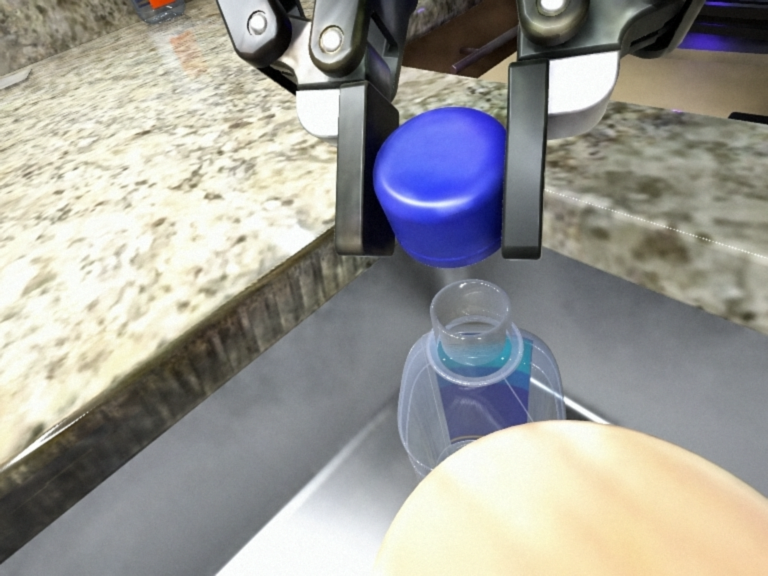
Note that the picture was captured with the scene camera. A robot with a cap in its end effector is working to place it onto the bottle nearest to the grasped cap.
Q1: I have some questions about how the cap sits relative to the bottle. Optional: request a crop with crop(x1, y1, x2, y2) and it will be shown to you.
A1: crop(280, 60, 620, 400)
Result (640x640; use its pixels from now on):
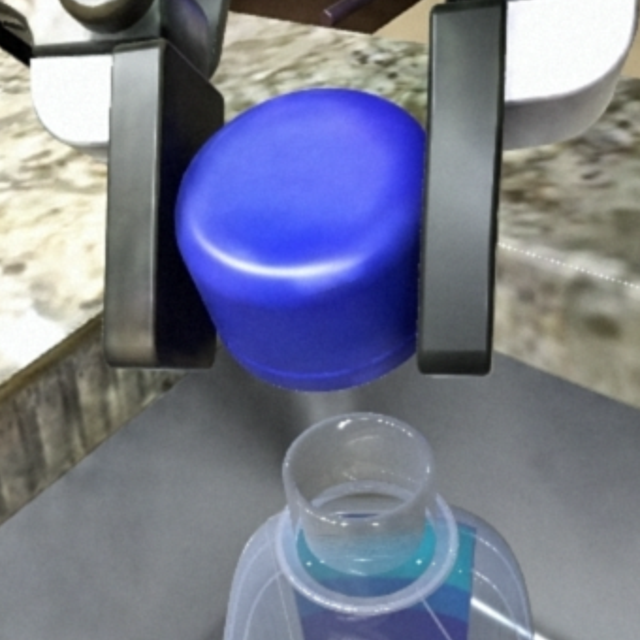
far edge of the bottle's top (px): [351, 412]
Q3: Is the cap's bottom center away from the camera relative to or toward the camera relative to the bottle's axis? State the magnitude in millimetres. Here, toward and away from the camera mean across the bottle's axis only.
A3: 2.2 mm toward
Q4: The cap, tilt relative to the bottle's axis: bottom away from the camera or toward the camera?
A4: away
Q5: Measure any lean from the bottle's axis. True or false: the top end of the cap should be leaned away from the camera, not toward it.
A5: True
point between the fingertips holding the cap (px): [302, 375]
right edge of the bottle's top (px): [436, 459]
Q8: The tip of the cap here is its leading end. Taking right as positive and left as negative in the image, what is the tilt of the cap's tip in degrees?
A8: 5°
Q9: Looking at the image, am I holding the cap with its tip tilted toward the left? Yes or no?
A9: No
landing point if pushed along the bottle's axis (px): [348, 477]
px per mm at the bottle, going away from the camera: 4.5
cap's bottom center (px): [327, 289]
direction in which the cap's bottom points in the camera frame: [0.29, 0.43, 0.85]
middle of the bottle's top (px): [357, 466]
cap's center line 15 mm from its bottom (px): [307, 216]
